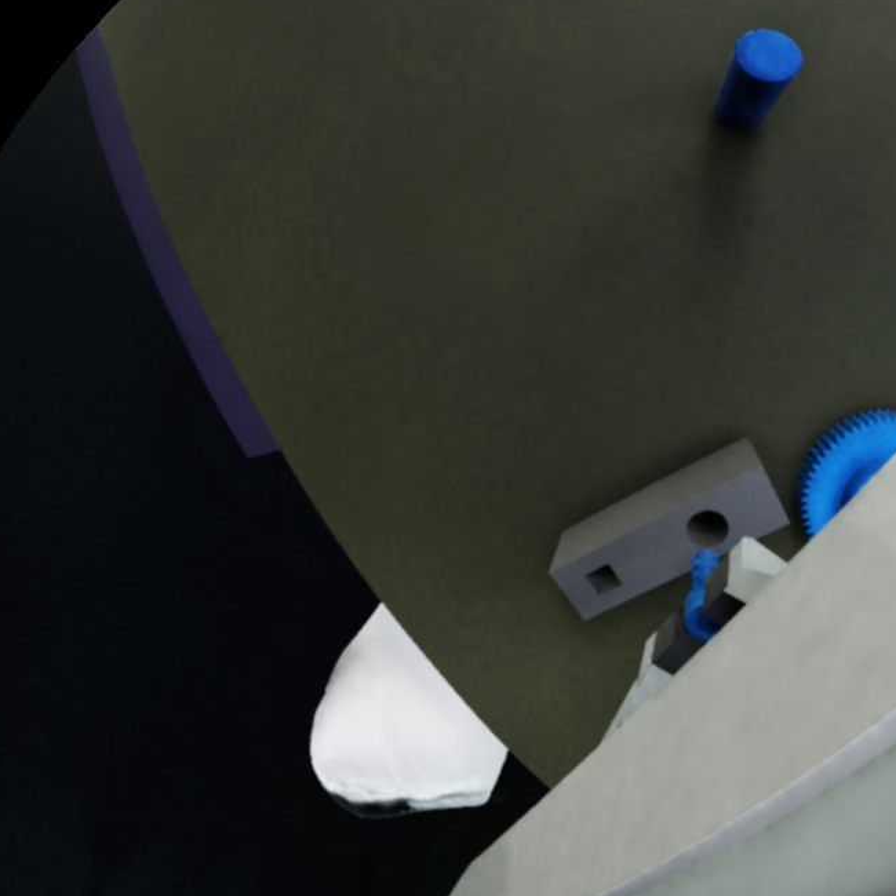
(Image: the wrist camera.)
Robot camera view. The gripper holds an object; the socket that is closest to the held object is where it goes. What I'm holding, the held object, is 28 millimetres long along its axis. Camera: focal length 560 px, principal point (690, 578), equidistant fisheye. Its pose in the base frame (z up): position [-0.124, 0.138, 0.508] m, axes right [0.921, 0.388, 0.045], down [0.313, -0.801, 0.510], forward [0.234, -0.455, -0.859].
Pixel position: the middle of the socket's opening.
(707, 529)
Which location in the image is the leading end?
(706, 562)
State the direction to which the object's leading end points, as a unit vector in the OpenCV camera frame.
[-0.02, -0.55, 0.83]
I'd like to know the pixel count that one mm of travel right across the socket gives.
3.3
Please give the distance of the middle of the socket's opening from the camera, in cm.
17.1 cm
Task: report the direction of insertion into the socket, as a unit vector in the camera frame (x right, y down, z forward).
[-0.05, -0.51, 0.86]
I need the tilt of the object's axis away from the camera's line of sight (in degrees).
32.0 degrees
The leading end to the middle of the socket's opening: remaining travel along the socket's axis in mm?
17.4 mm
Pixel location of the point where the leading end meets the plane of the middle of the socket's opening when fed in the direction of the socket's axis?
(702, 534)
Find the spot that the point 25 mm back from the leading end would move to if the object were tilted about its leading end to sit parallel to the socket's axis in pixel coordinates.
(713, 612)
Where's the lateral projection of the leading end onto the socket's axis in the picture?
(712, 556)
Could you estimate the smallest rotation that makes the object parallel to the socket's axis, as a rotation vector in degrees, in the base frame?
[-3, 0, 0]
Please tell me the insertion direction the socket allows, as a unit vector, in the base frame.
[0.00, 0.00, -1.00]
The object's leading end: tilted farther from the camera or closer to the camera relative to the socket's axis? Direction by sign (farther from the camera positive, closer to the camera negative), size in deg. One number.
-2.6
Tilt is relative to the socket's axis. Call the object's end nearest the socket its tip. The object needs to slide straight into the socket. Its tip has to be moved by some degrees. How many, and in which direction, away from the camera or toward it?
2.6 degrees, away from the camera.
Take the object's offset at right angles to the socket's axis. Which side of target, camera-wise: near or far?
Far.
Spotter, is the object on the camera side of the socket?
No
